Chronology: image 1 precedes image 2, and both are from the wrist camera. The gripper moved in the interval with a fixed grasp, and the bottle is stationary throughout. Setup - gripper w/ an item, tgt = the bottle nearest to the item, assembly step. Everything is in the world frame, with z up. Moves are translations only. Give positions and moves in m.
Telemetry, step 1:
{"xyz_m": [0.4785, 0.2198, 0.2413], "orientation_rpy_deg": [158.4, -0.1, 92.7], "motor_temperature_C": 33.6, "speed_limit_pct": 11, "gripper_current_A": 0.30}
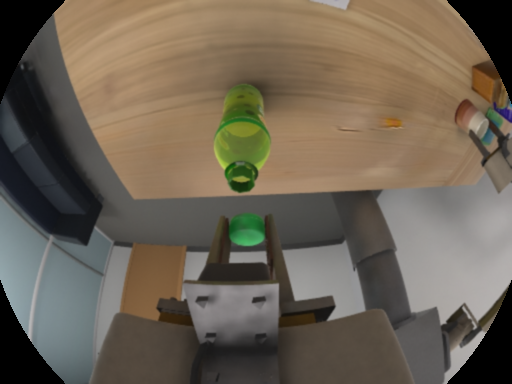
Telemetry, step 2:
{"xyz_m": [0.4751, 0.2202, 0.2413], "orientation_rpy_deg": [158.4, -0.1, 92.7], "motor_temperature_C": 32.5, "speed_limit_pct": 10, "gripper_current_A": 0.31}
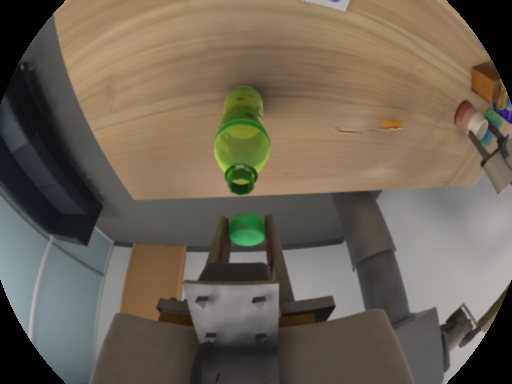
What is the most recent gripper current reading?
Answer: 0.31 A
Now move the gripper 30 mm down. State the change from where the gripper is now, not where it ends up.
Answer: [0.0000, 0.0000, -0.0300]
